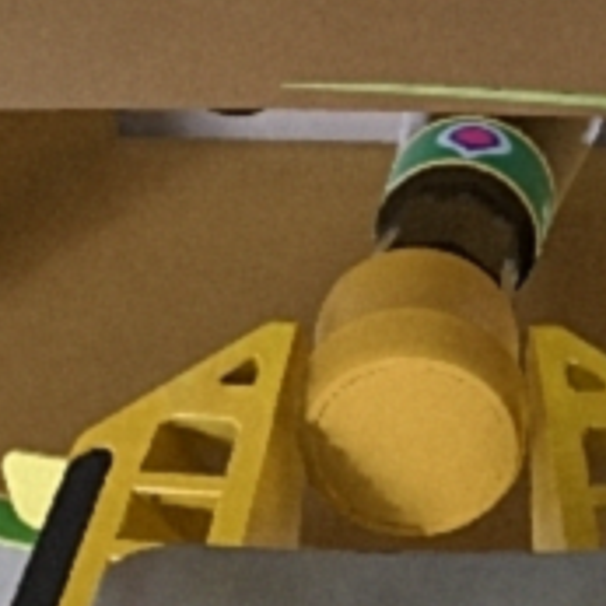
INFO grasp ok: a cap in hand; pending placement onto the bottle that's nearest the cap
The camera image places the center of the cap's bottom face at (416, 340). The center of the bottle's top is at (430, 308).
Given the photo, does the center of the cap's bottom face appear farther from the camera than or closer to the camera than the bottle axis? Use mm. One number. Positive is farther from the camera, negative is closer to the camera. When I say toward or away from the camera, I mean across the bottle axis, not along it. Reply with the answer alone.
-0.3
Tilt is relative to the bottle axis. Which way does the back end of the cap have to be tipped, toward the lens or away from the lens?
Away from the lens
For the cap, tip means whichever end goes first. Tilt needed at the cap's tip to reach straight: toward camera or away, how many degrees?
Toward, 5°
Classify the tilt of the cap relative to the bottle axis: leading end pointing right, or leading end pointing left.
left
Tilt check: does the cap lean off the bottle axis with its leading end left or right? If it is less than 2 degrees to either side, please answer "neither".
left
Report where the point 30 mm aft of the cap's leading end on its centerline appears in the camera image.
(410, 436)
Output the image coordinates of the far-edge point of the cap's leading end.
(387, 421)
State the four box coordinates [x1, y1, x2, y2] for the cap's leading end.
[316, 247, 516, 425]
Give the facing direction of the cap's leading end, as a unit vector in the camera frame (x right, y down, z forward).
[0.05, -0.32, 0.95]
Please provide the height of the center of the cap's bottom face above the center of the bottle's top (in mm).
12.6 mm
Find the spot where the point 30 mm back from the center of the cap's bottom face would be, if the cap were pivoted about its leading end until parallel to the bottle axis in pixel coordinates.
(378, 442)
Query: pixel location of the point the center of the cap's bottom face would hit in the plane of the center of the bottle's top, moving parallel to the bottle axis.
(429, 306)
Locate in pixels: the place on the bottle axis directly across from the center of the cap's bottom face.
(418, 342)
